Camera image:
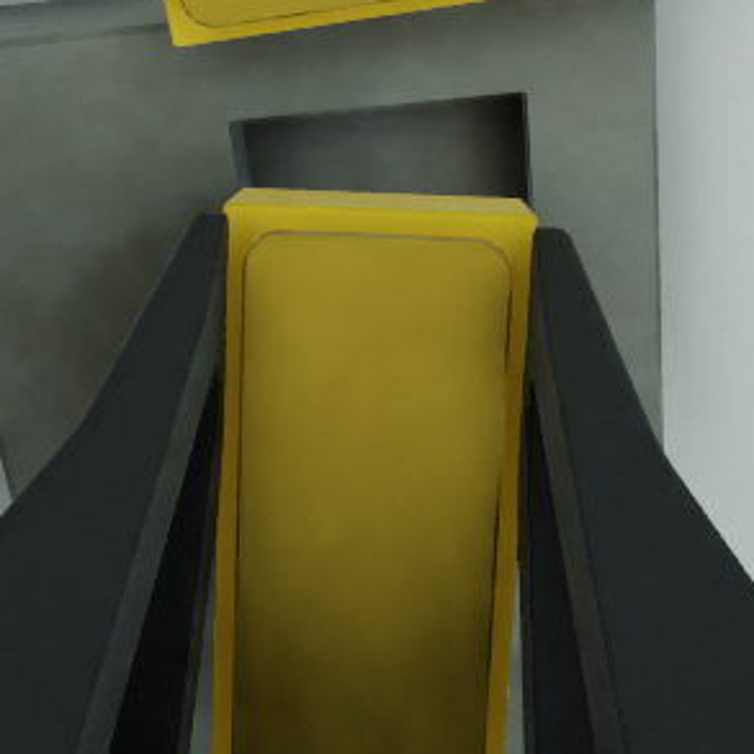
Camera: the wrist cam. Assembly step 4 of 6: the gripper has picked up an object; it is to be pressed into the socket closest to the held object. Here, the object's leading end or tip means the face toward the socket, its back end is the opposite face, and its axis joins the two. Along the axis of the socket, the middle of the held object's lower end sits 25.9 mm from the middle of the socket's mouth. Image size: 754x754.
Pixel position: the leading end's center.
[370, 465]

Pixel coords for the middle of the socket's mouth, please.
[403, 355]

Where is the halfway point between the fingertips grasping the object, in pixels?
[379, 253]

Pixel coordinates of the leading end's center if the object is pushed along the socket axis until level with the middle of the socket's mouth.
[373, 362]

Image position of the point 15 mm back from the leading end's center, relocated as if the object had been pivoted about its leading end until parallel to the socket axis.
[367, 538]

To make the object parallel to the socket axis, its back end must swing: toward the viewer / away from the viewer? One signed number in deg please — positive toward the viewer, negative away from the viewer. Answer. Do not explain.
-17

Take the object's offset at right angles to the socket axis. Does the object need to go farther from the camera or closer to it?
Closer to the camera, by 1 mm.

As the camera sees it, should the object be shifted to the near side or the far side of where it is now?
the near side

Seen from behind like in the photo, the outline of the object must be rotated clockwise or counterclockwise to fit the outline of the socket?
counterclockwise

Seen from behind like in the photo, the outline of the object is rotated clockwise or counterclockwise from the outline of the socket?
clockwise
